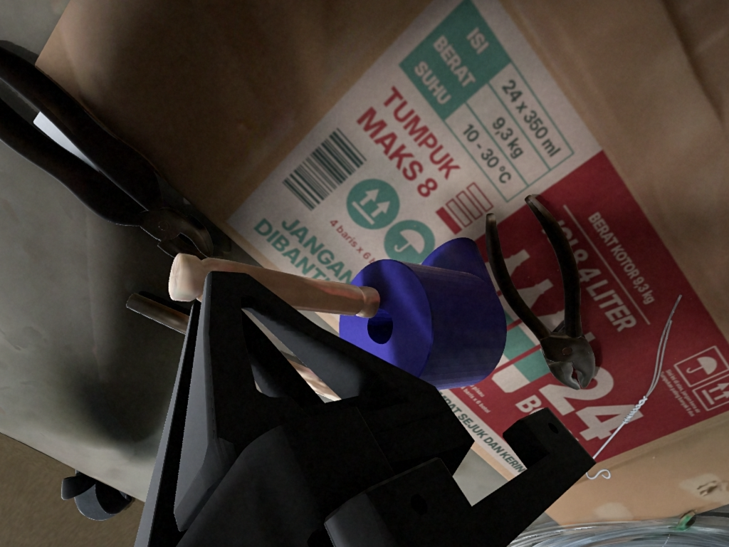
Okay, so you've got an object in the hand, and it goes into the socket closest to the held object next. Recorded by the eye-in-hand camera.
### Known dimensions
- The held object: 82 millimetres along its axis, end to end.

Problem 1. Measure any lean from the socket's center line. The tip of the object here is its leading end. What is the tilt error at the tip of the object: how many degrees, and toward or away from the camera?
4° toward the camera
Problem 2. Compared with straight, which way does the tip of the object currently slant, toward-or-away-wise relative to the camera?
Toward the camera
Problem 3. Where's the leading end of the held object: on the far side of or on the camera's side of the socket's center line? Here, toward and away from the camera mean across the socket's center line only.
far side
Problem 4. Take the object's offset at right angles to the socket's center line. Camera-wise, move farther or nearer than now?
Nearer
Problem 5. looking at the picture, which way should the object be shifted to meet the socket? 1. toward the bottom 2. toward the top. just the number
1
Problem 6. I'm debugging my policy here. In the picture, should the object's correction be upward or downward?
Downward
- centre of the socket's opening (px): x=379, y=326
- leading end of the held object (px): x=370, y=302
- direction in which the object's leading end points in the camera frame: [0.79, 0.15, 0.59]
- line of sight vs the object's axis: 52°
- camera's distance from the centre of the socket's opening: 18.0 cm
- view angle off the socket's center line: 47°
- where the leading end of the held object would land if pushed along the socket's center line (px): x=373, y=302
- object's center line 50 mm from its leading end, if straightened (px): x=269, y=295
